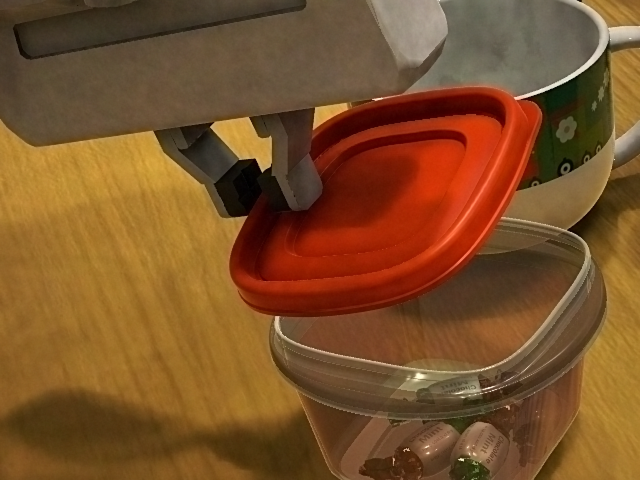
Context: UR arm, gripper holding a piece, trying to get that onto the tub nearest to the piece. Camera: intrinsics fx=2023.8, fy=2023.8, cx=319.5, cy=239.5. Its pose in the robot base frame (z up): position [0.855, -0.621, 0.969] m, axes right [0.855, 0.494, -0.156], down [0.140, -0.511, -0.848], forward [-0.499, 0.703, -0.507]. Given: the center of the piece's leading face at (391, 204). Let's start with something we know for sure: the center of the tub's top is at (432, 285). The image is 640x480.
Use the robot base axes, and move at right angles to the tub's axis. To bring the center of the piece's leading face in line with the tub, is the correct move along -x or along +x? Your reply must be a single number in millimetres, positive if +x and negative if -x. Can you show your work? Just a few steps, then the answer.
Move right ≈ 10.8 mm, along [0.84, 0.54, 0.00]
Move to the far side ≈ -21.5 mm, along [-0.54, 0.84, 0.00]
x: 10.8 × 0.84 + -21.5 × -0.54 = 20.7 mm
So: +20.7
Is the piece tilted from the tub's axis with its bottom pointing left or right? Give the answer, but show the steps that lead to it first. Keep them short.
Bottom at (391, 204)
10 mm back along its center line: (379, 185)
If it were straight, that would be at (387, 182)
The difference has a component of 8.7 px left
At about 2.66 px/mm, that's 8.7 / 2.66 = 3.3 mm
Its rear end leans asin(3.3 / 10) = 19° that way, so its bottom points right
So: Right
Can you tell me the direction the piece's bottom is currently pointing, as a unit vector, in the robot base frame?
[0.24, 0.22, -0.94]
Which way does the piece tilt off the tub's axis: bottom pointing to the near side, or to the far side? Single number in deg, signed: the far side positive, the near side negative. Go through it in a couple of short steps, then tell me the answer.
Bottom at (391, 204)
10 mm back along its center line: (379, 185)
If it were straight, that would be at (387, 182)
The difference has a component of 0.8 px to the near side
At about 1.3 px/mm, that's 0.8 / 1.3 = 0.6 mm
Its rear end leans asin(0.6 / 10) = 3° that way, so its bottom points to the far side
So: +3
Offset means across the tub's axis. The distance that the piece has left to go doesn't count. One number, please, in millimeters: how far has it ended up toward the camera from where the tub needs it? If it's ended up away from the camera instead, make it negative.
-21.5 mm
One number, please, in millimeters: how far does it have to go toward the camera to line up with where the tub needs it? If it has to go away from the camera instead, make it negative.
+21.5 mm
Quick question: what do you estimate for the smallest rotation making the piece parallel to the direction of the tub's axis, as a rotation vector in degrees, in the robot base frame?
[-13, 14, 0]
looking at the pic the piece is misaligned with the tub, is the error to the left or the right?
to the left
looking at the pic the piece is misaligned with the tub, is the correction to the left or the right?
to the right
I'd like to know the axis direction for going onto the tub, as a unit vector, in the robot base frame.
[0.00, 0.00, -1.00]
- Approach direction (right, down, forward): [0.16, 0.85, 0.51]
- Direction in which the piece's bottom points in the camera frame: [0.47, 0.72, 0.51]
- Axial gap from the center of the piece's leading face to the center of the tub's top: 24.8 mm
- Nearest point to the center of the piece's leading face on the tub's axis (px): (424, 228)
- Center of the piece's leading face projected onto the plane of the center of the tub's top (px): (400, 260)
